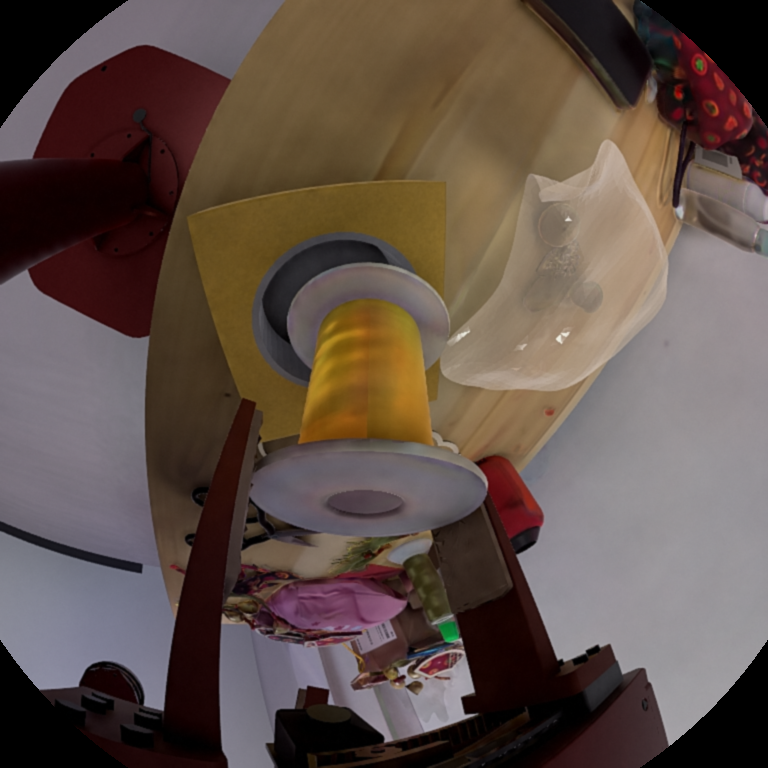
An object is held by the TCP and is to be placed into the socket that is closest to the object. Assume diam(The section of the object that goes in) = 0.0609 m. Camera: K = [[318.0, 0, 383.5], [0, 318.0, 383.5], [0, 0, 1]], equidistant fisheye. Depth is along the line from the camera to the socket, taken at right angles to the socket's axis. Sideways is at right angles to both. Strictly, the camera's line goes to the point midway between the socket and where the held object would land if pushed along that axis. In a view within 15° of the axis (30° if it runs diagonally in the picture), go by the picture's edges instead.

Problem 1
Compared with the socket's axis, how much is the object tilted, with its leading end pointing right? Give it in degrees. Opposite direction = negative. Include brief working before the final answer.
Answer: Leading end at (368, 332)
50 mm back along its center line: (363, 452)
If it were straight, that would be at (420, 420)
The difference has a component of 67.4 px left
At about 3.8 px/mm, that's 67.4 / 3.8 = 17.7 mm
Its back end leans asin(17.7 / 50) = 21° that way, so its leading end points right
Answer: 21
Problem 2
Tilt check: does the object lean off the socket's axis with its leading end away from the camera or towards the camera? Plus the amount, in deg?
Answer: Towards, 6 degrees
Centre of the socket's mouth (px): (341, 319)
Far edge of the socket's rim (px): (372, 375)
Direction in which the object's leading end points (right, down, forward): [-0.01, -0.76, 0.65]
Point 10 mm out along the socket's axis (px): (346, 329)
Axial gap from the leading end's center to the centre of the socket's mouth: 15.4 mm
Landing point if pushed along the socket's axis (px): (358, 316)
